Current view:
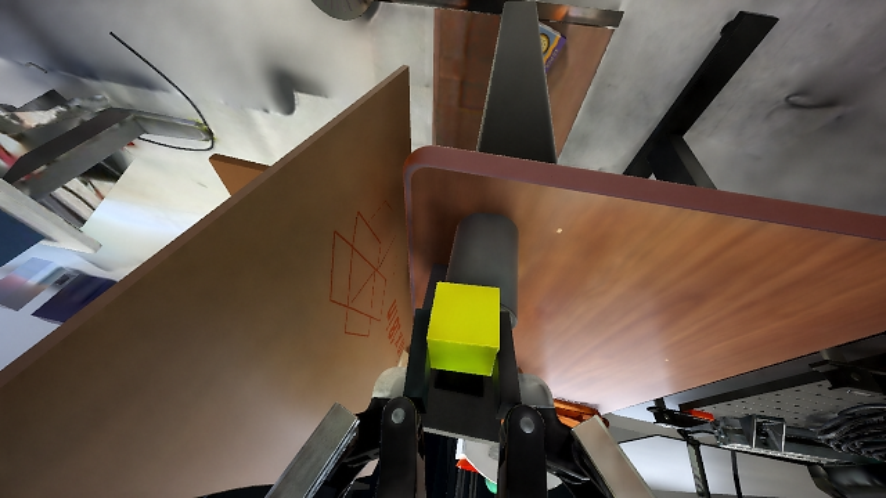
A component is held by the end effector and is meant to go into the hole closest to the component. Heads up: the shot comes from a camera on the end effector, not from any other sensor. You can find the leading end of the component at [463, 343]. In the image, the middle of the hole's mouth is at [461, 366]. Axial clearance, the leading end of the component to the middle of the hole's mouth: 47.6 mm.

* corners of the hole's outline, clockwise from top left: [442, 339], [487, 346], [483, 397], [433, 387]
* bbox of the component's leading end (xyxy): [429, 314, 492, 376]
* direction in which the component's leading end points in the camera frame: [0.02, 0.69, 0.72]
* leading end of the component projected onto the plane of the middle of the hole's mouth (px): [460, 370]

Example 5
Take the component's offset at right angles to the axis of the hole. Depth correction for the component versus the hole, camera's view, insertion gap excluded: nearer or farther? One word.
farther

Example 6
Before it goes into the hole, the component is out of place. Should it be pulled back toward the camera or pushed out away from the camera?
Pushed out

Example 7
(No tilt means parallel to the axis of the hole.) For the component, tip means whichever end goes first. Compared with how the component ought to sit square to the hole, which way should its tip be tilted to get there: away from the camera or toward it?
Away from the camera

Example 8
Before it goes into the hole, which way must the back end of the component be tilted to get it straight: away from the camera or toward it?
The back end must be tilted 5° toward the camera.

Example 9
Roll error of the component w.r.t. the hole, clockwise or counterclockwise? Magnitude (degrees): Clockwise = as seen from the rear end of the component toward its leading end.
2 degrees counterclockwise

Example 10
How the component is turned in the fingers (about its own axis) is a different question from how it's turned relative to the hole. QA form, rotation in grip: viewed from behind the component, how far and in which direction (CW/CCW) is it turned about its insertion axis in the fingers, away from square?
5° CW

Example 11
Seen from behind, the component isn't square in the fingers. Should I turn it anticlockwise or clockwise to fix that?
anticlockwise
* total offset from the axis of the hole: 3 mm
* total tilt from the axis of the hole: 5 degrees
